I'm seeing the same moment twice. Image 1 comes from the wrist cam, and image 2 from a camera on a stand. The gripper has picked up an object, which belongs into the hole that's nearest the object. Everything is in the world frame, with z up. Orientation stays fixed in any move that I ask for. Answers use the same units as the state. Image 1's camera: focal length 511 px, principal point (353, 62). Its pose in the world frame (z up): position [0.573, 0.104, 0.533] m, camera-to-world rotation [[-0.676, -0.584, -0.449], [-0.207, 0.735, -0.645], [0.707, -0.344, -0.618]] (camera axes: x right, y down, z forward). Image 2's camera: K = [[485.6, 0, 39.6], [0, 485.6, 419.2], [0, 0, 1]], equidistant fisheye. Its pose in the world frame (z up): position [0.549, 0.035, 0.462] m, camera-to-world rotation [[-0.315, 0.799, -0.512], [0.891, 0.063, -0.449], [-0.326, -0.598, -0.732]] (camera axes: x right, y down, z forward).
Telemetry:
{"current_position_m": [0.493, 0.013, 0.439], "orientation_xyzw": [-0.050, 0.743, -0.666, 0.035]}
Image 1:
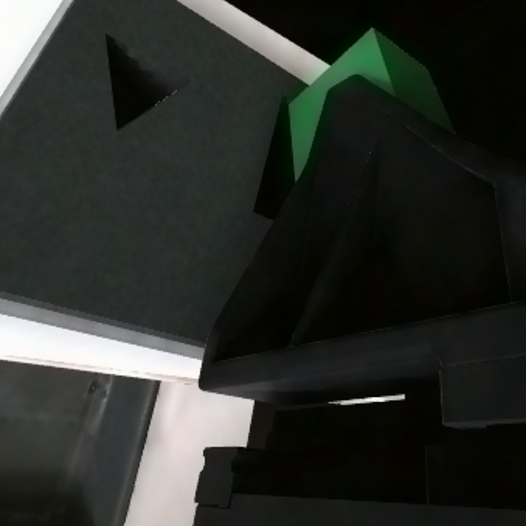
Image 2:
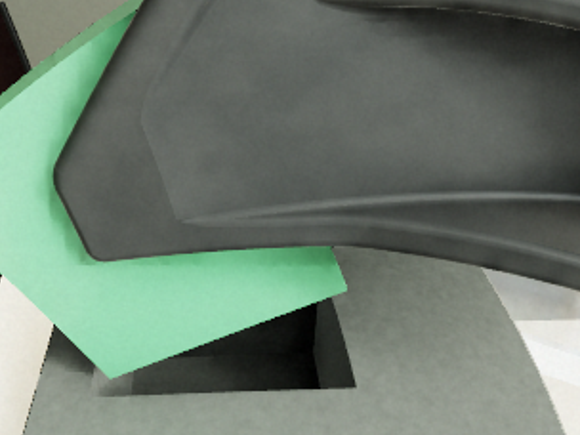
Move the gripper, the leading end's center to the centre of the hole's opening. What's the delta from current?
[0.000, 0.000, -0.009]
